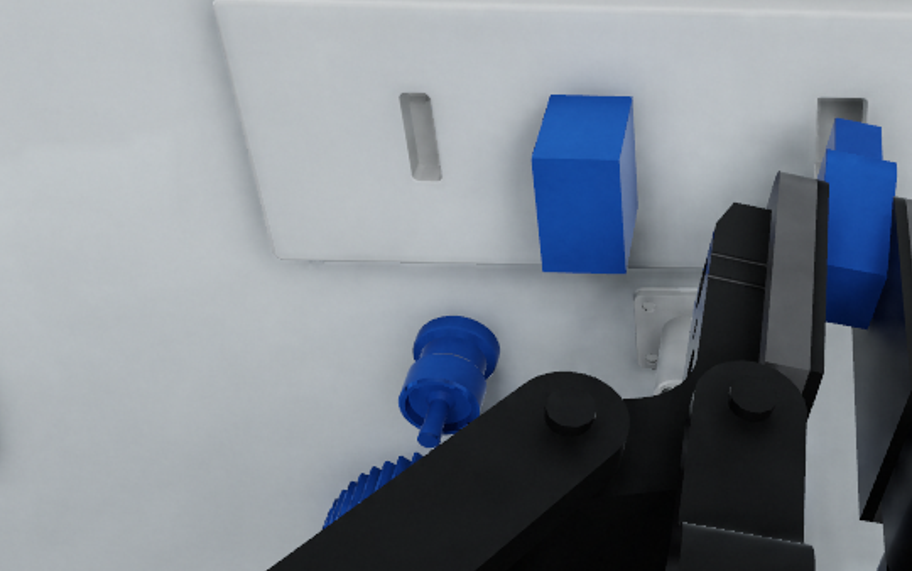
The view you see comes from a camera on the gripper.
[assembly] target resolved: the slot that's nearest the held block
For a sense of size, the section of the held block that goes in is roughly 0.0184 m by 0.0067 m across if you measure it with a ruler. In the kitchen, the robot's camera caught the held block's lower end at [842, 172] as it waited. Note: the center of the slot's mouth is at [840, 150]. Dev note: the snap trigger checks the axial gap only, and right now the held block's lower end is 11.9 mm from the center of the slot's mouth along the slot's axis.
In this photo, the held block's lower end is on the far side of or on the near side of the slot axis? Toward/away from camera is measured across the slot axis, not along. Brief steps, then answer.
Leading end at [842, 172], slot at [840, 150]
Gap along the axis ≈ 11.9 mm
Pushed straight in, it lands at [841, 124]
Its miss has a component of 26.4 px to the near side
Scale that way ≈ 5.32 px/mm
Offset = 26.4 / 5.32 = 5.0 mm
Answer: Near side

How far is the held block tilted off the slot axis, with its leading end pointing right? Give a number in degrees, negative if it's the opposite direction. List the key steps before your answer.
Leading end at [842, 172]
20 mm back along its center line: [843, 266]
If it were straight, that would be at [844, 265]
The difference has a component of 1.8 px left
At about 7.59 px/mm, that's 1.8 / 7.59 = 0.2 mm
Its tail end leans asin(0.2 / 20) = 1° that way, so its leading end points right
Answer: 1

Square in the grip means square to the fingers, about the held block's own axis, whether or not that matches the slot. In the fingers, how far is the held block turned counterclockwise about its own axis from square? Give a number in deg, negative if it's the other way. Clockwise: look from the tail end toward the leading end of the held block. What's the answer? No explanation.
1

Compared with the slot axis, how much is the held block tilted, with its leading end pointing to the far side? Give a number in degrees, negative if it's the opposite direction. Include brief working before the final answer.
If it were straight, the held block would be seen about 37° from end-on
It's seen about 38° from end-on
Its tail end leans 38 - 37 = 1° to the far side, so its leading end points to the near side
Answer: -1

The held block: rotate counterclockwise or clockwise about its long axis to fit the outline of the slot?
Counterclockwise

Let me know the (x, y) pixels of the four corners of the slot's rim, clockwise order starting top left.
[816, 99], [866, 99], [863, 200], [816, 200]

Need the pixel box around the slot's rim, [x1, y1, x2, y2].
[816, 99, 866, 200]
